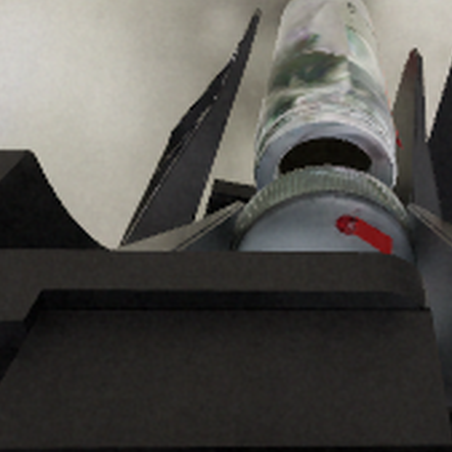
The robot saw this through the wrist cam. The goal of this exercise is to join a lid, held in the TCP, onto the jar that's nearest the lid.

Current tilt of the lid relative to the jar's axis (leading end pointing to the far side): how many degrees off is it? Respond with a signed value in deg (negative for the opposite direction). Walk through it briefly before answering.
If it were straight, the lid would be seen about 50° from end-on
It's seen about 43° from end-on
Its rear end leans 50 - 43 = 7° to the near side, so its leading end points to the far side
Final answer: 7
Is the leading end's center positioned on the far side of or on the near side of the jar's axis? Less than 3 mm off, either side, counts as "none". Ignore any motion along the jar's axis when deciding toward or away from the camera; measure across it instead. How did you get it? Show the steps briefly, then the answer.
Leading end at [323, 244], jar at [325, 180]
Gap along the axis ≈ 15.0 mm
Pushed straight on, it lands at [323, 202]
Its miss has a component of 22.1 px to the far side
Scale that way ≈ 2.5 px/mm
Offset = 22.1 / 2.5 = 8.8 mm
Final answer: far side
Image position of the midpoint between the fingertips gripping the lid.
[322, 214]
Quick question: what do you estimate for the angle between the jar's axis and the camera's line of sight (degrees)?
44
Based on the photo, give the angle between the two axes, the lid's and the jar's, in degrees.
7
